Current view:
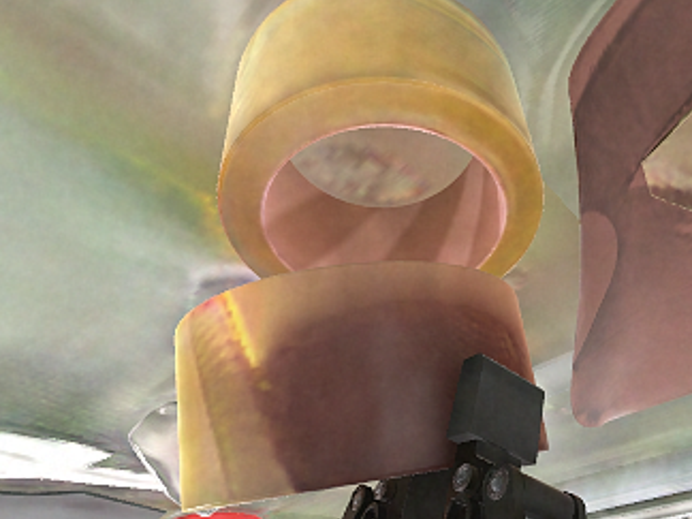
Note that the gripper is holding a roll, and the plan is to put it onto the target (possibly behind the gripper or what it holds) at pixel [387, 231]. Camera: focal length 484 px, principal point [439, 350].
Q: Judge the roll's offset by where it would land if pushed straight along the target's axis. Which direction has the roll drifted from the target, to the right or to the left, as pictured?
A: It has drifted to the left.
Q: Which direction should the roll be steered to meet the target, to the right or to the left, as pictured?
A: It should be steered to the right.
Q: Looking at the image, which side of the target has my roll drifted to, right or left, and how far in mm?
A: Left, 11 mm
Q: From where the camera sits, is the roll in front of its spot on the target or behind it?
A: behind
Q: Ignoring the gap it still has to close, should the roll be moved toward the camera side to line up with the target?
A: Yes
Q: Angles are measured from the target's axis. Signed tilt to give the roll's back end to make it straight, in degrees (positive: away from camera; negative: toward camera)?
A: -15°
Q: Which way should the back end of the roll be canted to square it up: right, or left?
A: It should be canted left.
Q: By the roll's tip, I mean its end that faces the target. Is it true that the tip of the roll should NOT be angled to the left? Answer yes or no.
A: yes
